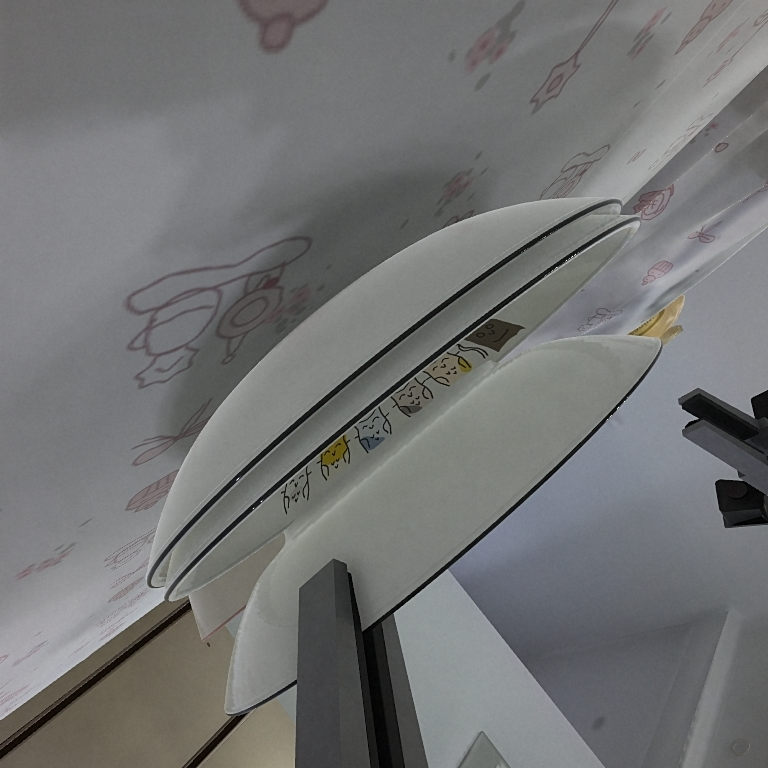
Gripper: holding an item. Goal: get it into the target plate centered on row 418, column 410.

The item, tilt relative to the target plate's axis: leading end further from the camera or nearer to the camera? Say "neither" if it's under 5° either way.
neither

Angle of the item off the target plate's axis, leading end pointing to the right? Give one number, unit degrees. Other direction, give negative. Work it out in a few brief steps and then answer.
Leading end at (390, 446)
30 mm back along its center line: (438, 504)
If it were straight, that would be at (437, 505)
The difference has a component of 1.3 px to the right
At about 2.48 px/mm, that's 1.3 / 2.48 = 0.5 mm
Its tail end leans asin(0.5 / 30) = 1° that way, so its leading end points to the left
Answer: -1

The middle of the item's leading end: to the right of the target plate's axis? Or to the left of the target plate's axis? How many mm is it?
left, 13.1 mm
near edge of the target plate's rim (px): (403, 384)
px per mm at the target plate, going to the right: 2.6
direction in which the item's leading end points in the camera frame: [-0.64, -0.76, 0.15]
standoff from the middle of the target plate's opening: 3.0 mm
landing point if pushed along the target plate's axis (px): (386, 441)
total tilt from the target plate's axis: 1°
